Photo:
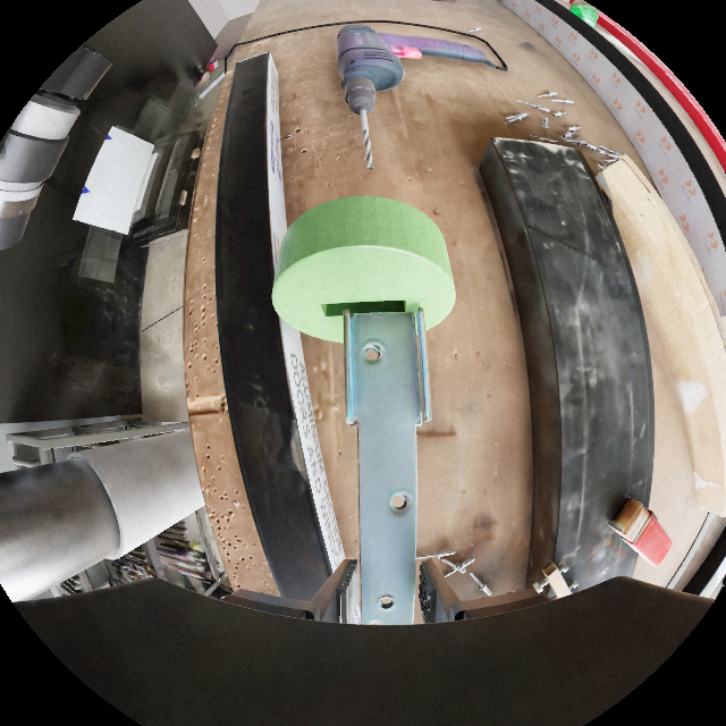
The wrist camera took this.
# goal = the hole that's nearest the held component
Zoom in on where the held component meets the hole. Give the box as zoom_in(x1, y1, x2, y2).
zoom_in(160, 170, 570, 580)
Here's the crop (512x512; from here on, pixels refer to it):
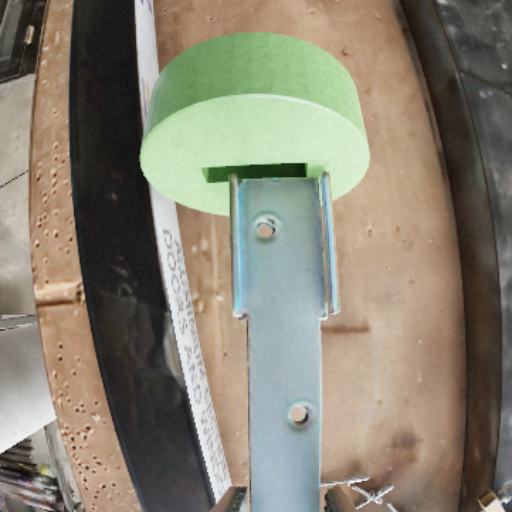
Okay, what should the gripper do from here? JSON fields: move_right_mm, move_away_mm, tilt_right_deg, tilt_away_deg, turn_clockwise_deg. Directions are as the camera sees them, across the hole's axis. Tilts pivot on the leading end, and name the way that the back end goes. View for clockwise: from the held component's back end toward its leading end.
{"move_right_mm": -9.5, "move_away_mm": 1.0, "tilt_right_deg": -1, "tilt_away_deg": -5, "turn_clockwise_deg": -1}
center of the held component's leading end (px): (278,175)
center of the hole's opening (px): (254,172)
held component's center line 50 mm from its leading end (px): (284,302)
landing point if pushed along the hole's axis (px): (278,170)
